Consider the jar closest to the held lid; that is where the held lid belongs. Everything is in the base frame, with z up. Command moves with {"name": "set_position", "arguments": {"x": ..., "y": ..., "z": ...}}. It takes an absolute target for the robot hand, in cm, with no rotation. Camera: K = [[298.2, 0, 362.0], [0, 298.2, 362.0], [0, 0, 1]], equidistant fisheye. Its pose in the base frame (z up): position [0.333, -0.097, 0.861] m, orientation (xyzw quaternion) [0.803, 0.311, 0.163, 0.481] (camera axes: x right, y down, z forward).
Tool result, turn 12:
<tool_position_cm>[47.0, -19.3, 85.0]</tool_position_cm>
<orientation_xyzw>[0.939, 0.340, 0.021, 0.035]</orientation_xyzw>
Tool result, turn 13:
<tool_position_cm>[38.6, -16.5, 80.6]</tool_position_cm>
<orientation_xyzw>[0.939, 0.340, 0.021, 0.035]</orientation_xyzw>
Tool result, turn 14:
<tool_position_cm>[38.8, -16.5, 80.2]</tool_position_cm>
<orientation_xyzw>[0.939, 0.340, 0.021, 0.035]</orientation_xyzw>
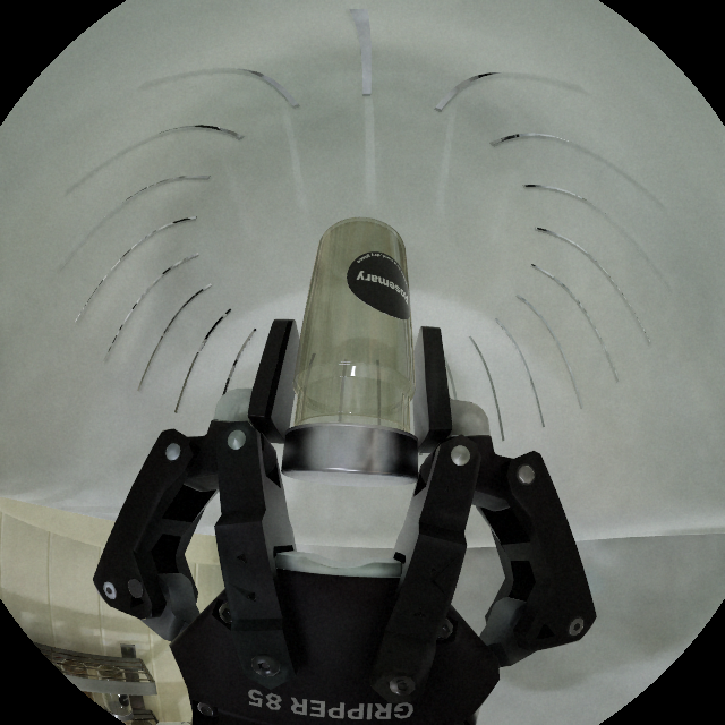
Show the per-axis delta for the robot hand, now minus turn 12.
[-8.2, 2.8, -4.8]

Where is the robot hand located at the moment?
[38.8, -16.5, 80.2]
